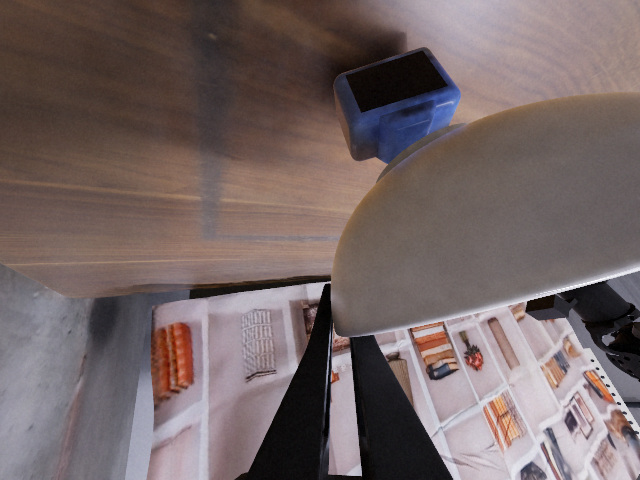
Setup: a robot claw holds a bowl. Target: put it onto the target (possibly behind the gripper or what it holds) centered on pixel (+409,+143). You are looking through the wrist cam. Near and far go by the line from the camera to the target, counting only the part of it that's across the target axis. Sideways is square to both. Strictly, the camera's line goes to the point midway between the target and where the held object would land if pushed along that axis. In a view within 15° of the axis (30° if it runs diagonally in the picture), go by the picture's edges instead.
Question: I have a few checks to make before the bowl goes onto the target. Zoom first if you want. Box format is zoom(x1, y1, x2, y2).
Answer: zoom(220, 30, 540, 350)
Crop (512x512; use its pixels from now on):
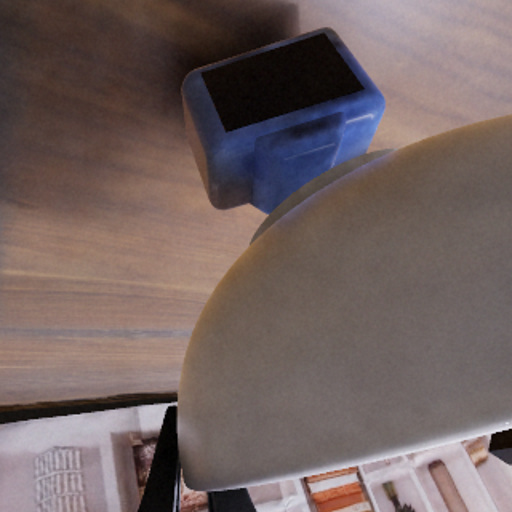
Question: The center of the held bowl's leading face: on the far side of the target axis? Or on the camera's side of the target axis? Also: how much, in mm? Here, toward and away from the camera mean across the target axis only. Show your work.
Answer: Leading end at (326, 220), target at (302, 182)
Gap along the axis ≈ 22.9 mm
Pushed straight on, it lands at (300, 173)
Its miss has a component of 8.7 px towards the camera
Scale that way ≈ 1.72 px/mm
Offset = 8.7 / 1.72 = 5.1 mm
Final answer: camera's side, 5.1 mm
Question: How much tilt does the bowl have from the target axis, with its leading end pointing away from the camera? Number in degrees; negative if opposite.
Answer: -7
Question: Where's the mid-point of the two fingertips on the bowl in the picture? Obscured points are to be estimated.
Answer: (191, 409)
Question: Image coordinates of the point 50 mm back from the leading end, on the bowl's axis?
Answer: (406, 357)
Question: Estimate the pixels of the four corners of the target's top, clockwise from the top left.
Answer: (278, 157), (344, 137), (322, 202), (269, 217)
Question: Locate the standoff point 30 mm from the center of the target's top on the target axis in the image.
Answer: (336, 244)
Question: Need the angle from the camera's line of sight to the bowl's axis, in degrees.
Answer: 65 degrees
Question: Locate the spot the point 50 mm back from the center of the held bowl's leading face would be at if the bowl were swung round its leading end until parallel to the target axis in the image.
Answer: (400, 356)
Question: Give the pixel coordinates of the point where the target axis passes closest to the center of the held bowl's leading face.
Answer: (327, 228)
